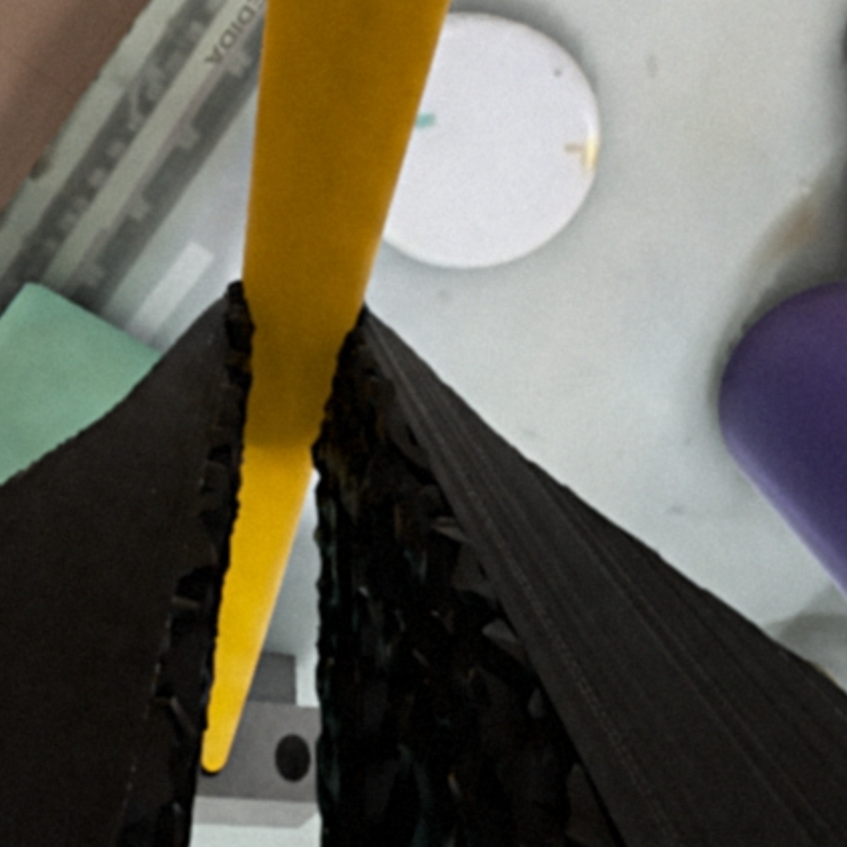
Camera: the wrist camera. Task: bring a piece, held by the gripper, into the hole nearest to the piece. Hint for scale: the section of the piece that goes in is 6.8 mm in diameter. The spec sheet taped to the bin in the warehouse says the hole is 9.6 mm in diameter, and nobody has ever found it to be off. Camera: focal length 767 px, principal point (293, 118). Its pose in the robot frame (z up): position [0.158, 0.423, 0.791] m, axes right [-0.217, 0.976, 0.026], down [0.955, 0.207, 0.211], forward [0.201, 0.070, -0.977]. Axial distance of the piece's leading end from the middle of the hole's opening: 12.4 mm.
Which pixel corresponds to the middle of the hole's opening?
(209, 752)
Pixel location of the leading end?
(213, 753)
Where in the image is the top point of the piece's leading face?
(214, 737)
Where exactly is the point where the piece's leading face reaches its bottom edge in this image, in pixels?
(212, 770)
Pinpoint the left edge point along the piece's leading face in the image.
(200, 753)
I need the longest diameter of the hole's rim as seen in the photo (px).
49 px
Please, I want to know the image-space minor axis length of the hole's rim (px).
38 px
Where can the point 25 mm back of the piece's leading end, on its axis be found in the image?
(220, 721)
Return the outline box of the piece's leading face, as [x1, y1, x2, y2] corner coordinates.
[200, 737, 227, 770]
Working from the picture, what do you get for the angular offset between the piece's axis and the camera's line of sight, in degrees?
13 degrees
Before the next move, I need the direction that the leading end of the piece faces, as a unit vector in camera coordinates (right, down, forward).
[-0.12, 0.78, 0.61]
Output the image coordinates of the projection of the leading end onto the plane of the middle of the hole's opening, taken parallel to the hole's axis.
(206, 765)
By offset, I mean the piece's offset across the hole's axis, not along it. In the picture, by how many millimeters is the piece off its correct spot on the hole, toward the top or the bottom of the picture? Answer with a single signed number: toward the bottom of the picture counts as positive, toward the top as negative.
+3 mm
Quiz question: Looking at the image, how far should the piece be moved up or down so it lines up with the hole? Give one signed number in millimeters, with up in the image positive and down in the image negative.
+3 mm
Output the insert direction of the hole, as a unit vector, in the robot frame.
[0.89, 0.00, -0.46]
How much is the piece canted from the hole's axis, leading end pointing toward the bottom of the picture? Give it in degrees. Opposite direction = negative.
+2
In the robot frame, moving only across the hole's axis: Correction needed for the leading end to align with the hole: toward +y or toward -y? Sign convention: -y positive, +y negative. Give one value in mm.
0
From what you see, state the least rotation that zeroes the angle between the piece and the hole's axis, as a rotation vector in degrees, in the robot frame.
[-2, 2, -5]
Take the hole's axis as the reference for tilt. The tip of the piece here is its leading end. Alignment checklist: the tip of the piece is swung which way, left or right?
right
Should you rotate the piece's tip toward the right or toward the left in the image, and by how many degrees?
Toward the left, 5°
